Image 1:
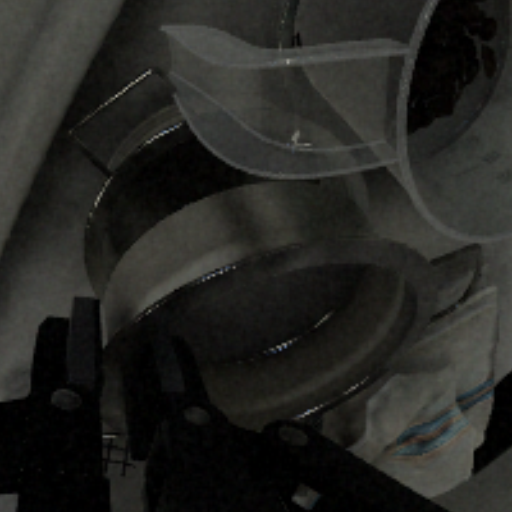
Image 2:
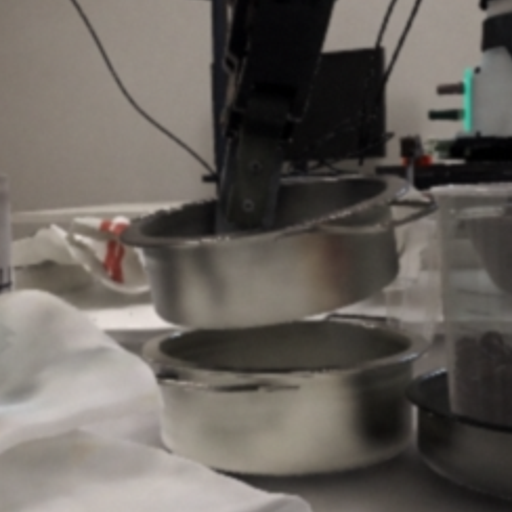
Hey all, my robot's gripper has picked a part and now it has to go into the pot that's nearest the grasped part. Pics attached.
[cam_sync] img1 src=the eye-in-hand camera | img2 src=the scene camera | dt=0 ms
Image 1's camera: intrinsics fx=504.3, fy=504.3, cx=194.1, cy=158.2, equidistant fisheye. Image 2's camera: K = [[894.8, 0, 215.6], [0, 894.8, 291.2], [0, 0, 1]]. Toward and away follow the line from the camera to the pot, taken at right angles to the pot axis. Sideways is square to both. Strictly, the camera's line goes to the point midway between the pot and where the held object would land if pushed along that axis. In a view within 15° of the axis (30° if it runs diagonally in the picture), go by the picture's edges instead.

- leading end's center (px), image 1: [243, 287]
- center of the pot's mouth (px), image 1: [235, 250]
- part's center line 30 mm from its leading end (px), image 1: [275, 370]
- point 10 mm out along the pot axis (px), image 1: [243, 268]
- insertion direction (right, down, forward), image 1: [-0.18, -0.43, 0.89]
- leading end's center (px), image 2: [276, 291]
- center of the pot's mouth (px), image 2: [283, 341]
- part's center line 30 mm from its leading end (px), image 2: [261, 206]
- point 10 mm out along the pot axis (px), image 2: [283, 312]
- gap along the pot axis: 17 mm
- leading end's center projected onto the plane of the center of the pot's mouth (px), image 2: [277, 340]
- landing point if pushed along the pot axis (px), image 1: [230, 254]
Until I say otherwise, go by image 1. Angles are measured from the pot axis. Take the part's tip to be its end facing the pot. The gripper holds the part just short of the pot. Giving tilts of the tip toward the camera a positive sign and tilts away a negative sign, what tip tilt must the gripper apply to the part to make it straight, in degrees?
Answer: -11°
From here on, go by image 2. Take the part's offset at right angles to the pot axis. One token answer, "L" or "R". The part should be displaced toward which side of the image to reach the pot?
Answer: R
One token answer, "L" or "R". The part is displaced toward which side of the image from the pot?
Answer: L
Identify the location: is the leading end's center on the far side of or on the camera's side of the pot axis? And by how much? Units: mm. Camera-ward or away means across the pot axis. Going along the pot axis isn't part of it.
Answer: far side, 1 mm
